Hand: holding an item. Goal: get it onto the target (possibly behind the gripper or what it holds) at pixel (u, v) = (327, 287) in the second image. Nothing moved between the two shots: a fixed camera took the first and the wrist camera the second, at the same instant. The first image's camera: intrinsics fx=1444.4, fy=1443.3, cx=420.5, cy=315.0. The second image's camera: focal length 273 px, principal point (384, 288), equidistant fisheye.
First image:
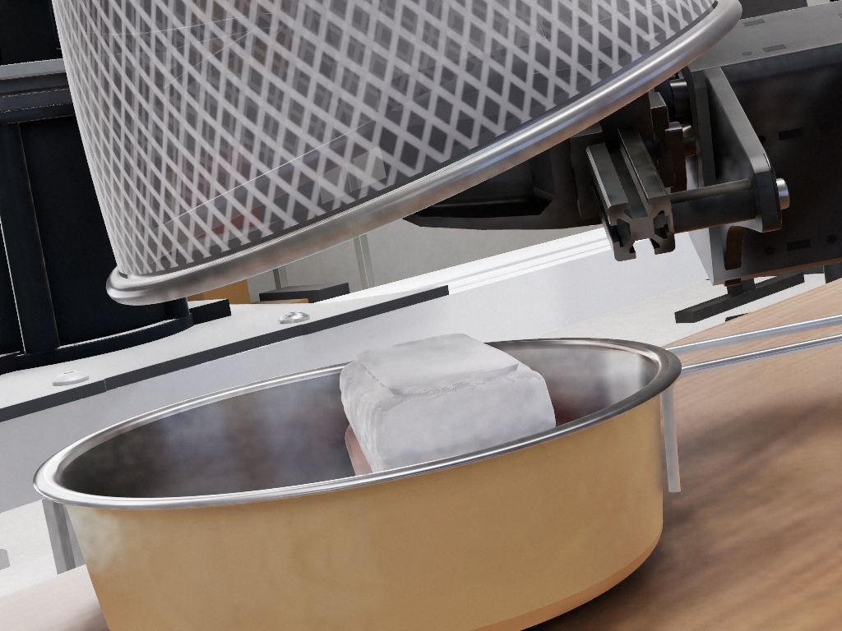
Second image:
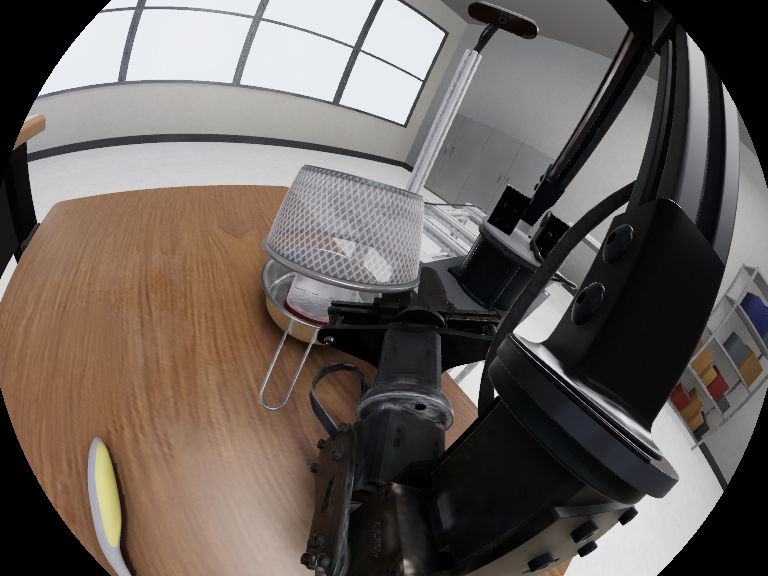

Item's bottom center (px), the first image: (421, 160)
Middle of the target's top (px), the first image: (431, 357)
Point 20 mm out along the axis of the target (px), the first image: (411, 238)
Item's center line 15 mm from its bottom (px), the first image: (383, 77)
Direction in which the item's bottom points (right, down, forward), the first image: [0.41, 0.89, 0.21]
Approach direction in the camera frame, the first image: [0.17, 0.98, 0.12]
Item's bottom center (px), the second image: (342, 257)
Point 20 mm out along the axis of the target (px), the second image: (333, 266)
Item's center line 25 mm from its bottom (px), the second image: (351, 223)
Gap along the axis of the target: 32 mm
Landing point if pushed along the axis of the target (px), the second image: (331, 292)
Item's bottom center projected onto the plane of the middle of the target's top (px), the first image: (453, 349)

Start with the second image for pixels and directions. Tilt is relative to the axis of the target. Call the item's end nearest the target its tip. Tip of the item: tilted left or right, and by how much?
Right by 4°

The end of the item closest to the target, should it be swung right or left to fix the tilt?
It should be swung left.

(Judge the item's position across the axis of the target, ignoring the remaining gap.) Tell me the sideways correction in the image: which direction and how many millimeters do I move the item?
Left, 4 mm

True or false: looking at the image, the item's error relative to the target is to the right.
True

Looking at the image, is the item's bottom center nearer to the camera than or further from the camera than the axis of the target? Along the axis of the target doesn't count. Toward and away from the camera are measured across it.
Nearer

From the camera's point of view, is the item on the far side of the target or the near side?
The near side

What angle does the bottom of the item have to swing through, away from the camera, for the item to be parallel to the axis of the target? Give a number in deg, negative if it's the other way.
15

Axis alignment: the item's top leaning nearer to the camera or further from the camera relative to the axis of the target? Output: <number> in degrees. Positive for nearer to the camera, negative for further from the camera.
-15

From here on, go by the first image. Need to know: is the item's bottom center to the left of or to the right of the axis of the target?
Right
